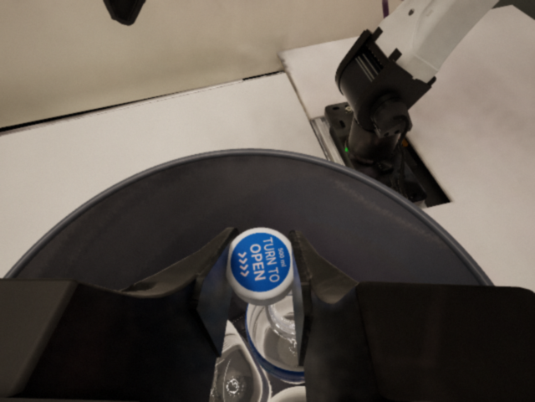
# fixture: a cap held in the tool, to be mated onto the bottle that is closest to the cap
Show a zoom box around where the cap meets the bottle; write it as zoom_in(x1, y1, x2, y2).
zoom_in(160, 192, 370, 402)
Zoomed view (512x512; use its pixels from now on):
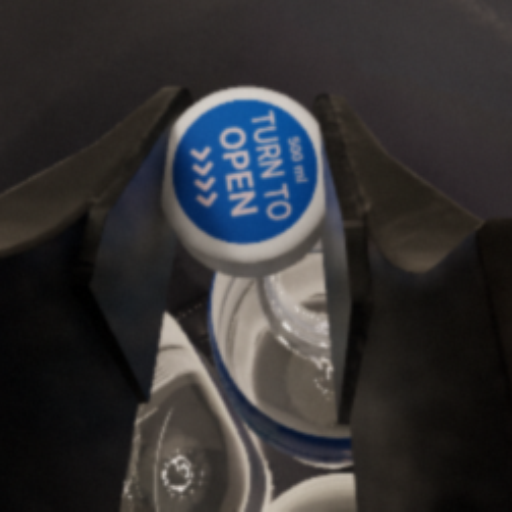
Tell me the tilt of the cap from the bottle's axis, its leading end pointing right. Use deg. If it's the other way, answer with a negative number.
-1
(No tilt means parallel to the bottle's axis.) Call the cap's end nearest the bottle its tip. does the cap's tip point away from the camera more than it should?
yes
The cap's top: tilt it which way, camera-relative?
Away from the camera.
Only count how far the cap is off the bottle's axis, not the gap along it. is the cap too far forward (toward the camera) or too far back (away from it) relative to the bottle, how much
too far back, 11 mm
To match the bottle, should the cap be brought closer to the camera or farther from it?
Closer
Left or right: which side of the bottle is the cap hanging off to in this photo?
left
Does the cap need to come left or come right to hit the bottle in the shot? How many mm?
Right, 13 mm
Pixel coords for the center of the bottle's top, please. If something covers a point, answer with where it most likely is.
x=330, y=255
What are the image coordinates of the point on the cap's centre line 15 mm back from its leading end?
x=245, y=170
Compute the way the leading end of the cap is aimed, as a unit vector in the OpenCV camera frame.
[0.04, 0.43, 0.90]
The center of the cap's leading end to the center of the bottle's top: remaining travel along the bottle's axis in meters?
Can't tell exactly when looking along the axis: probably 0.007 to 0.022 m. A look from the side would help.
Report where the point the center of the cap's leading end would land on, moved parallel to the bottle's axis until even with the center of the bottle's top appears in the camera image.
x=255, y=209
